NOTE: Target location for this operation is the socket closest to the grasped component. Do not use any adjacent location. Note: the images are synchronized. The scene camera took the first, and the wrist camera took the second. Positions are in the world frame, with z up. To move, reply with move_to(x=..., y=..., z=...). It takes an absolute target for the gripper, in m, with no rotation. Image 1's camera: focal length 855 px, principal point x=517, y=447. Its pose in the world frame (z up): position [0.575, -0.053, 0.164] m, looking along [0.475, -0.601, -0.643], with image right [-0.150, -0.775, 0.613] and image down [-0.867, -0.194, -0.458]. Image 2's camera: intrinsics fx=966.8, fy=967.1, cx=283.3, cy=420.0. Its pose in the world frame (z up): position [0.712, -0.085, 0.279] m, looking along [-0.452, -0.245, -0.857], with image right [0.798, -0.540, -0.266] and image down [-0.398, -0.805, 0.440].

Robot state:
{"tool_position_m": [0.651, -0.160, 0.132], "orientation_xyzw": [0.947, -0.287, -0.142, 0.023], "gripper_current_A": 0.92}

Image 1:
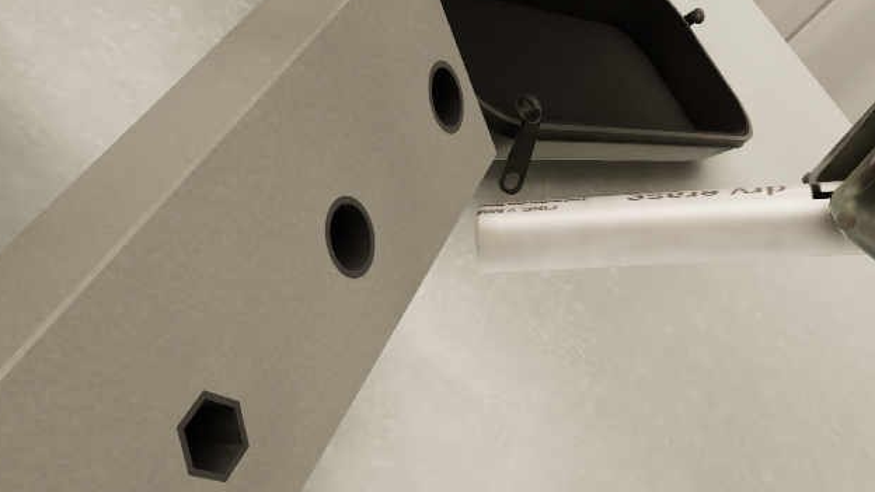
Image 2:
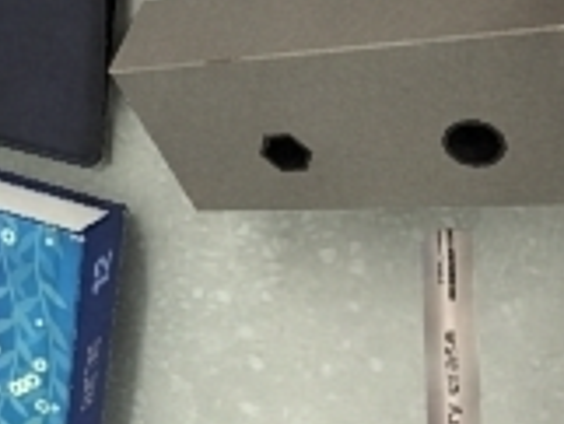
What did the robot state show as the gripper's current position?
[0.651, -0.160, 0.132]
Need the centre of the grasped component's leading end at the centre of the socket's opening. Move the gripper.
move_to(x=0.661, y=-0.149, z=0.113)
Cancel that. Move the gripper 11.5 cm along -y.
move_to(x=0.651, y=-0.275, z=0.132)
